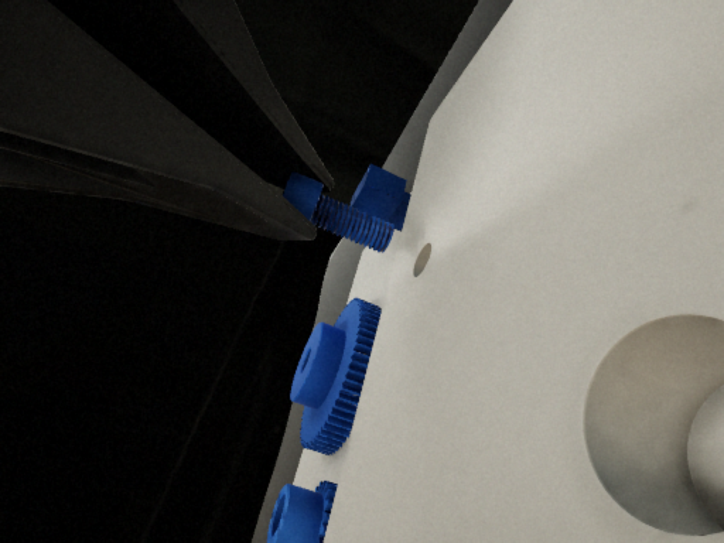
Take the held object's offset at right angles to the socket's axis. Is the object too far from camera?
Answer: Yes
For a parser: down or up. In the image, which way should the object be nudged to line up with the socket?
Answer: down
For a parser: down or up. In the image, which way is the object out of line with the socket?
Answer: up
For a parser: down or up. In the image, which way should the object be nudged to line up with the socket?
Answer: down
